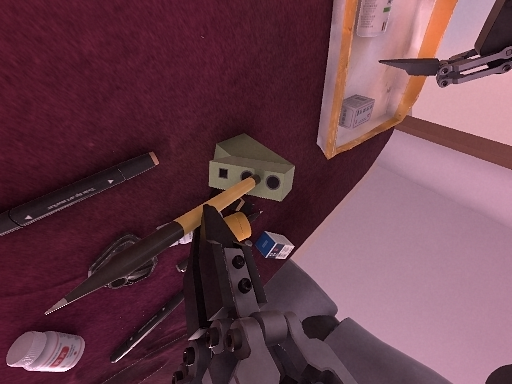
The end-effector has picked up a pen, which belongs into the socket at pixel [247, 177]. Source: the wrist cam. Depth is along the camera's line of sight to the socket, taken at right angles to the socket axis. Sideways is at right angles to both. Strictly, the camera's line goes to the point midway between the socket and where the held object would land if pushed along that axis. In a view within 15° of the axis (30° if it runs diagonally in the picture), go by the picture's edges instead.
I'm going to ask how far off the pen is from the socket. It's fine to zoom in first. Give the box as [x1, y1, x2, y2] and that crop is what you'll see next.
[200, 130, 300, 230]
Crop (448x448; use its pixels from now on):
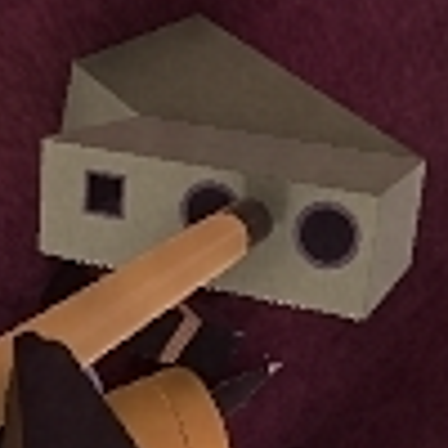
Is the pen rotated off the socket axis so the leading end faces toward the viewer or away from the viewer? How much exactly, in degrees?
toward, 5°
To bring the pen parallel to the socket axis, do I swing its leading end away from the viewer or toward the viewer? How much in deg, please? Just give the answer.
away, 5°
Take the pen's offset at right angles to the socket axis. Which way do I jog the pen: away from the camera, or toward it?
away
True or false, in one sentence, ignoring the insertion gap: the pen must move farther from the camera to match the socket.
True, it must move farther from the camera.
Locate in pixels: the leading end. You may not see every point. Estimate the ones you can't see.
(252, 220)
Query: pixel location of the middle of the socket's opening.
(211, 214)
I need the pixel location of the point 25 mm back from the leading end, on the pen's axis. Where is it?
(191, 259)
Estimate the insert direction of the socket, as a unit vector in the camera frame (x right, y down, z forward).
[0.34, -0.25, 0.90]
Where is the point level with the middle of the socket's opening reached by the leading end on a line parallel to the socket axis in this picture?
(253, 219)
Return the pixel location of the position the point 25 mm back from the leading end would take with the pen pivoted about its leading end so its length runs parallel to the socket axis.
(200, 250)
